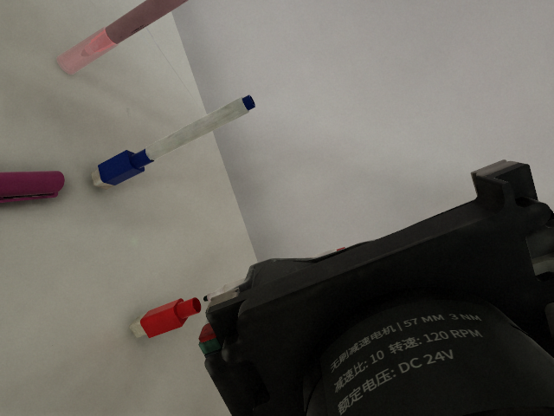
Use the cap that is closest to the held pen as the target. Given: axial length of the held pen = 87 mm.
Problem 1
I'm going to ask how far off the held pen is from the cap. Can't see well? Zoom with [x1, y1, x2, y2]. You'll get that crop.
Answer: [170, 260, 270, 360]
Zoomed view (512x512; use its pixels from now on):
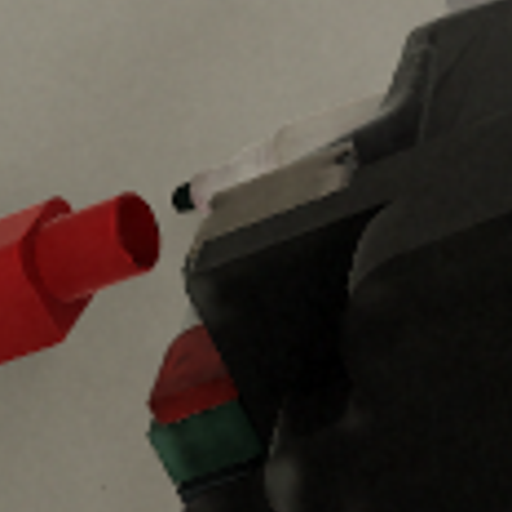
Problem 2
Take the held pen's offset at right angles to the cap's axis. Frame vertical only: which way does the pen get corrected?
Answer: Toward the bottom
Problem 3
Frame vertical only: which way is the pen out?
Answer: Toward the top
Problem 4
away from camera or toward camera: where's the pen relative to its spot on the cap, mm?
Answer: away from camera, 6.2 mm
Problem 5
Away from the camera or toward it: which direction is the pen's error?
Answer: Away from the camera.
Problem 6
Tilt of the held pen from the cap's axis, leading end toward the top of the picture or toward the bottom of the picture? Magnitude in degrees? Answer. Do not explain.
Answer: 2.4° up
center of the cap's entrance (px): (138, 231)
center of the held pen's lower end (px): (174, 202)
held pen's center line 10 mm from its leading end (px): (250, 178)
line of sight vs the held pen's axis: 59.8°
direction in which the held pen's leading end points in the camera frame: [-0.91, 0.34, 0.25]
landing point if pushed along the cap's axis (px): (161, 207)
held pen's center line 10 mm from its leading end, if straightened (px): (249, 174)
